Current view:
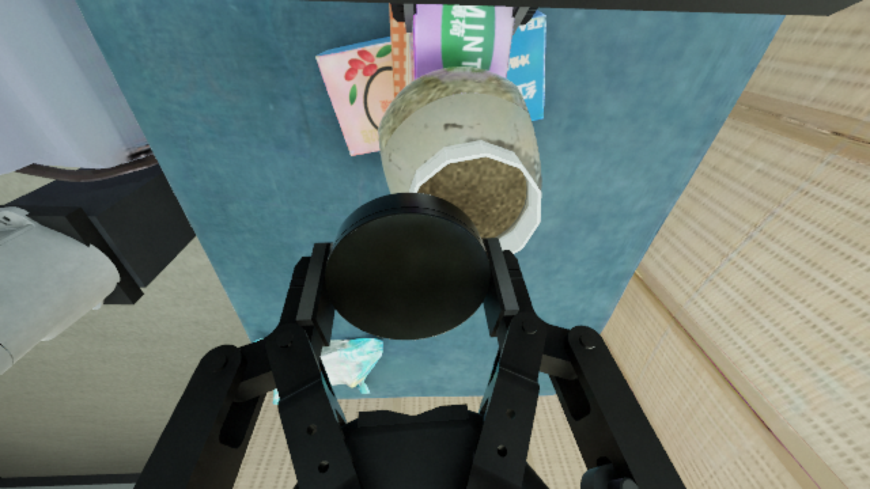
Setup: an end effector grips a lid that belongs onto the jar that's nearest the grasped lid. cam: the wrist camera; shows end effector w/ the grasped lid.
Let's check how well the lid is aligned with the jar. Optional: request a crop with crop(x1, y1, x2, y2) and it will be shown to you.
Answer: crop(220, 0, 670, 450)
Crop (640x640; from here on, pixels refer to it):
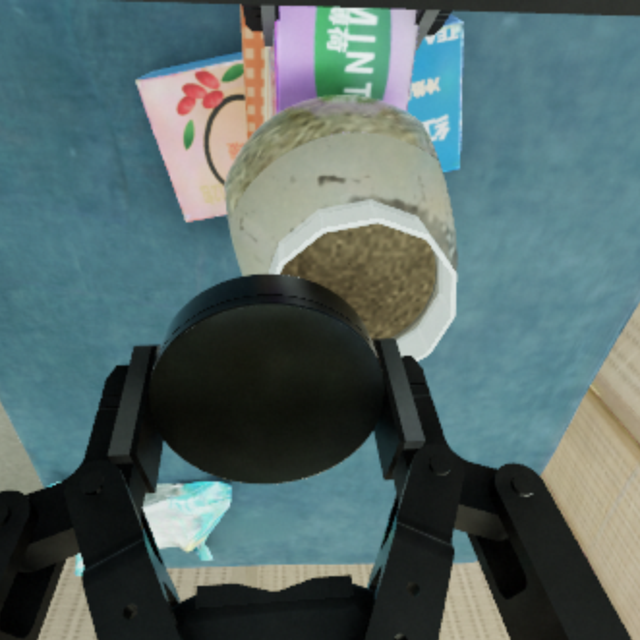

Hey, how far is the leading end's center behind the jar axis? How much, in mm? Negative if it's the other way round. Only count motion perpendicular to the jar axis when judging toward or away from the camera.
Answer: 13.7

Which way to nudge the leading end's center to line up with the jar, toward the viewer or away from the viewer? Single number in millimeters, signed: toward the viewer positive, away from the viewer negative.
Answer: 13.7

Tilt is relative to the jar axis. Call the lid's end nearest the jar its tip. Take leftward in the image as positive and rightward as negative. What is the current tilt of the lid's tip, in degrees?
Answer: 3°

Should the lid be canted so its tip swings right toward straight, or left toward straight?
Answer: Right

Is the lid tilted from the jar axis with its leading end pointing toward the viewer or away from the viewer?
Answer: Away

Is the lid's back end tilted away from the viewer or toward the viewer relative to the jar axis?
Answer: Toward
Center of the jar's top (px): [361, 312]
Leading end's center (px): [268, 370]
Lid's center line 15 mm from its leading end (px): [269, 402]
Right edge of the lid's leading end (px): [373, 358]
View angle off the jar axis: 34°
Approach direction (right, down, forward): [-0.04, -0.61, 0.79]
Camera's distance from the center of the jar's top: 13.5 cm
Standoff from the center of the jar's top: 7.1 mm
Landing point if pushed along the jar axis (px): [269, 356]
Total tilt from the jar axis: 5°
